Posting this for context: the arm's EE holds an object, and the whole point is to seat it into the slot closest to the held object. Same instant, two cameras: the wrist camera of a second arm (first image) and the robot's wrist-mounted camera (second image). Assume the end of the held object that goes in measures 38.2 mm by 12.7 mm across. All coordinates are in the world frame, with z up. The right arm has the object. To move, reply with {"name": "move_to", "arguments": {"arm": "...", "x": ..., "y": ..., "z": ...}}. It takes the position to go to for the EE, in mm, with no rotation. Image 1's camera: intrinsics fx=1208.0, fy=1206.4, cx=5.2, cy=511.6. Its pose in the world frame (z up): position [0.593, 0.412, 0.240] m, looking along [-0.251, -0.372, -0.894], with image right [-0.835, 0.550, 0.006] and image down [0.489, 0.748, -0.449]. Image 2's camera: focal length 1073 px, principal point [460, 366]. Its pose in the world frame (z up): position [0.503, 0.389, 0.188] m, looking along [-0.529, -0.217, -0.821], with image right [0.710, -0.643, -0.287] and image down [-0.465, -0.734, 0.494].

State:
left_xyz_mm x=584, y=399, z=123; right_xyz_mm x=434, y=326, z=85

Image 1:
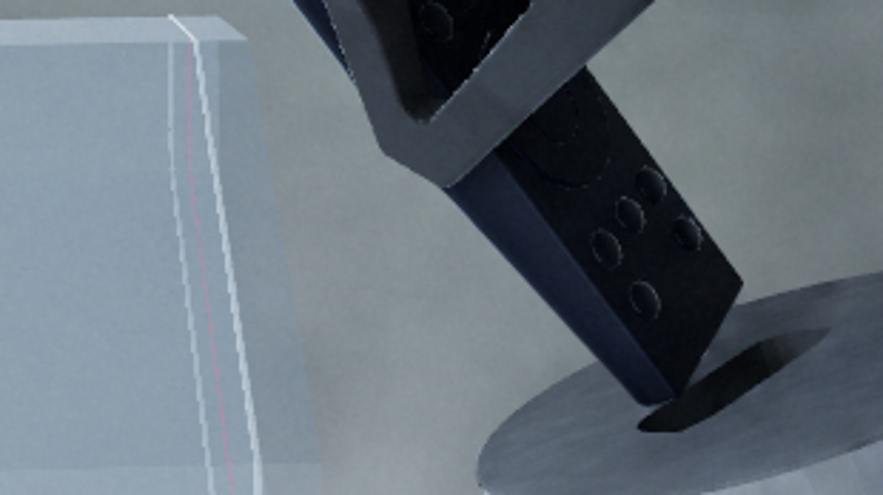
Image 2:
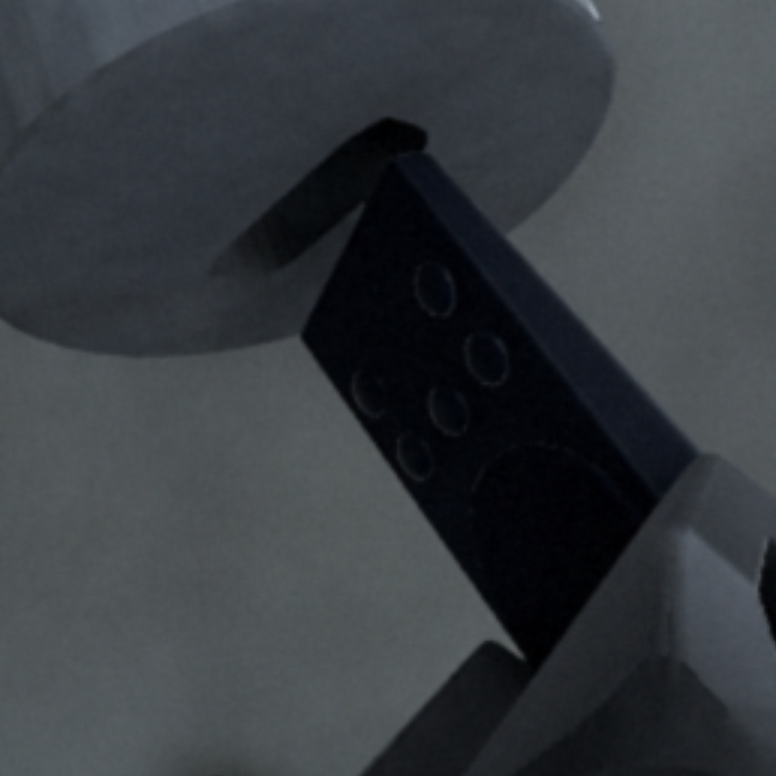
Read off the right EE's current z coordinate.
85
